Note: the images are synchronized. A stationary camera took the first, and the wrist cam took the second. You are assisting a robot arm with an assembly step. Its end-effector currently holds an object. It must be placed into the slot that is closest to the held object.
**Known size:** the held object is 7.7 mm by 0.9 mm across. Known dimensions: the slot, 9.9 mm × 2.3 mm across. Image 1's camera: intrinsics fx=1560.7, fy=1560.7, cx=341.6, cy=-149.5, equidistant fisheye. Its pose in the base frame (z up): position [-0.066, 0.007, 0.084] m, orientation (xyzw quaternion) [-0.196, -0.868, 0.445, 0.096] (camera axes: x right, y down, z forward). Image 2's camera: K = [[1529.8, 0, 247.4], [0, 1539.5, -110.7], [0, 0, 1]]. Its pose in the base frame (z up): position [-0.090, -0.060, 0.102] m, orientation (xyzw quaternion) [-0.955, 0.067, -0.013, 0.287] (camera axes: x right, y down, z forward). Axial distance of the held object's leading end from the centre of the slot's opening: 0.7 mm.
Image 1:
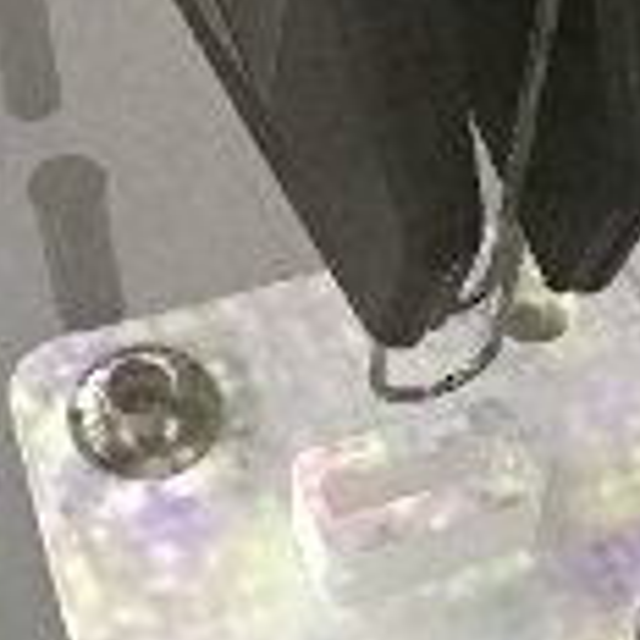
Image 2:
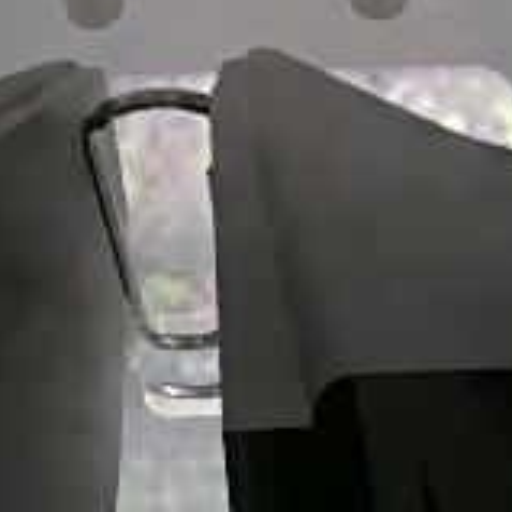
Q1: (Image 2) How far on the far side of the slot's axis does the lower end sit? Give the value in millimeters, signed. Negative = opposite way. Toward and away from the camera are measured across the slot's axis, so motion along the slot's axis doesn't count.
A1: -3.9

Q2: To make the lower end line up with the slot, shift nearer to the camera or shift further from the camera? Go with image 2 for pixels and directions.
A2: Further

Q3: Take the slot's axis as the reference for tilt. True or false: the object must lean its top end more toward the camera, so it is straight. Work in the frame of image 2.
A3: True

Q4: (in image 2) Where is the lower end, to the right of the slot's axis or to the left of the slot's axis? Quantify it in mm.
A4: 2.5 mm left

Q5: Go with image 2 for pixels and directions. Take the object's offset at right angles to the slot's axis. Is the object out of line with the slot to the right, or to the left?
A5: left

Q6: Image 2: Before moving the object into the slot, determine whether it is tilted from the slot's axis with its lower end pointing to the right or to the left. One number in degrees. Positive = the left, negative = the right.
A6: -2
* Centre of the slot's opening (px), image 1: (418,473)
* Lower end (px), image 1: (430,395)
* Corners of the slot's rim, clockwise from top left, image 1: (322,483), (496,430), (512,463), (336,517)
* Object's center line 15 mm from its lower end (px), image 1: (458,230)
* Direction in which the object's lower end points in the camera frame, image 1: [-0.05, 0.78, 0.62]
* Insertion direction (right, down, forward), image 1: [0.01, 0.81, 0.59]
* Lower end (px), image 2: (205,394)
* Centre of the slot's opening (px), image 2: (242,326)
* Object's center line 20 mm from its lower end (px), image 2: (174,250)
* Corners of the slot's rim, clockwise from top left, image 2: (160,310), (323,304), (325,342), (160,348)
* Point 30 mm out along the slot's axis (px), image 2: (231,107)
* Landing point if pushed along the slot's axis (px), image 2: (205,398)
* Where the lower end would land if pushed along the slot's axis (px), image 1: (429,402)
